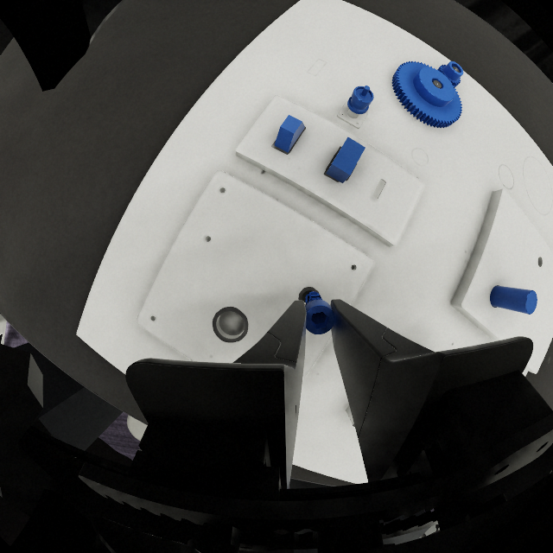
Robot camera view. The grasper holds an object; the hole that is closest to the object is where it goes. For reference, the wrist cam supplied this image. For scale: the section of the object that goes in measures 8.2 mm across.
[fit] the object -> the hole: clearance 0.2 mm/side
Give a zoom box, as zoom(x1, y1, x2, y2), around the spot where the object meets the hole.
zoom(260, 260, 360, 360)
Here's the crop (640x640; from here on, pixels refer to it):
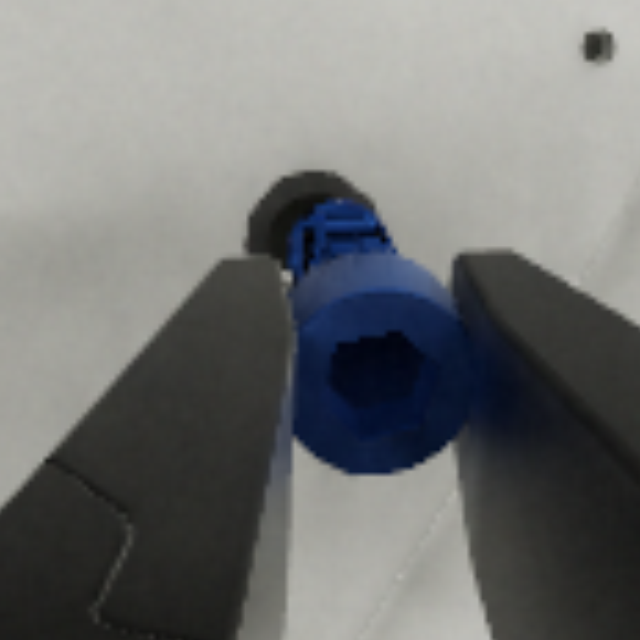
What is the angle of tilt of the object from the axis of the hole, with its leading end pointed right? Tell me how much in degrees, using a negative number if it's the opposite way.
+3
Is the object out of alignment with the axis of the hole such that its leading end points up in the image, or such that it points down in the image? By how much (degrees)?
10° up
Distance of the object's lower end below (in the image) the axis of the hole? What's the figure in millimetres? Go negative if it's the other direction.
-2.3
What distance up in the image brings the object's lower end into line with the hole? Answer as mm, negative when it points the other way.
-2.3
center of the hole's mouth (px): [314, 241]
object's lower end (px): [337, 248]
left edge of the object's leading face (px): [285, 247]
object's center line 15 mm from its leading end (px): [357, 312]
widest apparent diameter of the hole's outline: 97 px
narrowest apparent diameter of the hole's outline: 94 px
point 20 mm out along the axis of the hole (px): [347, 275]
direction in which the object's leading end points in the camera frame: [0.04, -0.22, 0.98]
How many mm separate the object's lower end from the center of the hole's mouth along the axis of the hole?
Hard to tell when looking along the axis: probably 18 to 34 mm. A side view would settle it.
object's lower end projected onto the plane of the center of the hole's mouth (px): [304, 216]
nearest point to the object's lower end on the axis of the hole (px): [349, 277]
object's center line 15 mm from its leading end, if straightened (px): [368, 277]
